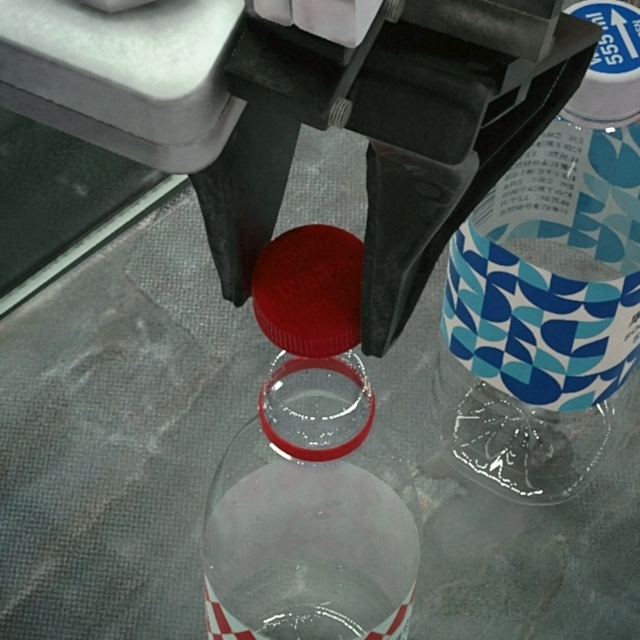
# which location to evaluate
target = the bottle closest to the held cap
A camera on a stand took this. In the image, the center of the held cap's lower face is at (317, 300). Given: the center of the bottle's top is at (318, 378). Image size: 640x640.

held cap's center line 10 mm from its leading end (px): (315, 279)
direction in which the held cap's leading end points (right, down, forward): [0.05, 0.44, 0.90]
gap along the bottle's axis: 33.9 mm
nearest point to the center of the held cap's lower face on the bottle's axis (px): (321, 295)
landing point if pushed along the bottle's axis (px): (314, 383)
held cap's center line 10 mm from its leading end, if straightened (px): (318, 273)
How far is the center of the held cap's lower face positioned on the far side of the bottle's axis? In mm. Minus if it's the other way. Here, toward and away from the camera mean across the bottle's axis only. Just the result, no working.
-1.4
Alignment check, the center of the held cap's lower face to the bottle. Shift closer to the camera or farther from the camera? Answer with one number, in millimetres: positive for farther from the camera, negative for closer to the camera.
1.4
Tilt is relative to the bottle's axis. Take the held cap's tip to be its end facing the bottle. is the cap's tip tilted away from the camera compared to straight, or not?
yes
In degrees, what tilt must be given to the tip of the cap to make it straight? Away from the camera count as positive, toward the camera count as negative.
-9°
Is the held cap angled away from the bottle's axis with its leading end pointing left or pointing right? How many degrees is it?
4° right
